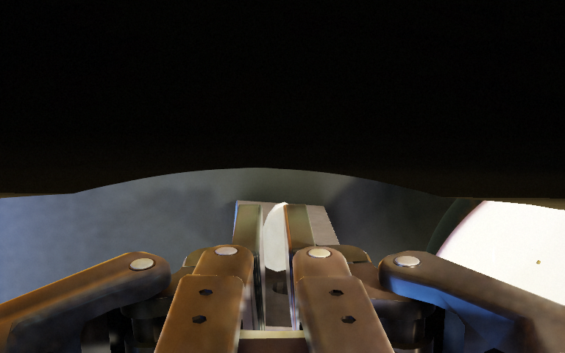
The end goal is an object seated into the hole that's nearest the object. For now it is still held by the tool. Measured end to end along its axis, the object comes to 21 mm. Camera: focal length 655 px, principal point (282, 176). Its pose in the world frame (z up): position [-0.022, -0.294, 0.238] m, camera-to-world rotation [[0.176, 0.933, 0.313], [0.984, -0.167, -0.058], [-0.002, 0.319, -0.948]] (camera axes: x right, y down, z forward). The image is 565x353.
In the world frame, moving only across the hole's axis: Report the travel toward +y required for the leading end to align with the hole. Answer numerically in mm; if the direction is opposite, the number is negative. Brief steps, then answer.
Move to the right ≈ 7.4 mm, along [0.28, 0.96, 0.06]
Move away from the viewer ≈ -3.5 mm, along [0.02, 0.06, -1.00]
y: 7.4 × 0.96 + -3.5 × 0.06 = 6.9 mm
=> 6.9

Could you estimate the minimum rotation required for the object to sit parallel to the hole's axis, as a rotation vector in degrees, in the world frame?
[2, 7, 0]

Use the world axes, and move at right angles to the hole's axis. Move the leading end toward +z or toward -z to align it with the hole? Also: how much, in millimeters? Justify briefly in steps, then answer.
Move to the right ≈ 7.4 mm, along [0.28, 0.96, 0.06]
Move away from the viewer ≈ -3.5 mm, along [0.02, 0.06, -1.00]
z: 7.4 × 0.06 + -3.5 × -1.0 = 3.9 mm
=> +z, 3.9 mm

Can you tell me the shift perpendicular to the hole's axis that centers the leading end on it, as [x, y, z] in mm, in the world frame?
[2.0, 6.8, 3.9]

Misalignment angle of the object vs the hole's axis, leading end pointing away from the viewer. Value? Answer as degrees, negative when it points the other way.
-7

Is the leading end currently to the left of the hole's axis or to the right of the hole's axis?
Left

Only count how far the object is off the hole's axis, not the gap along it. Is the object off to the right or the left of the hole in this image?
The left

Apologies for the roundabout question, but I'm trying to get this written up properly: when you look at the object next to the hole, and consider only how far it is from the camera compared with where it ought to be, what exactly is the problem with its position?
It's too far from the camera

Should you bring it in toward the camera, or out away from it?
In toward the camera

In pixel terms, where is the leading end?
(276, 271)

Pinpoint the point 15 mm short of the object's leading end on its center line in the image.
(282, 221)

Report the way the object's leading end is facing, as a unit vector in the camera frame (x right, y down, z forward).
[-0.10, 0.98, 0.19]

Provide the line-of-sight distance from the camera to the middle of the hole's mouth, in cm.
19.1 cm

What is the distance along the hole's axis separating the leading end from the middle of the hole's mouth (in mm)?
2.9 mm

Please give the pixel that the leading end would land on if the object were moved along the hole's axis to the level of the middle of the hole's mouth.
(275, 280)
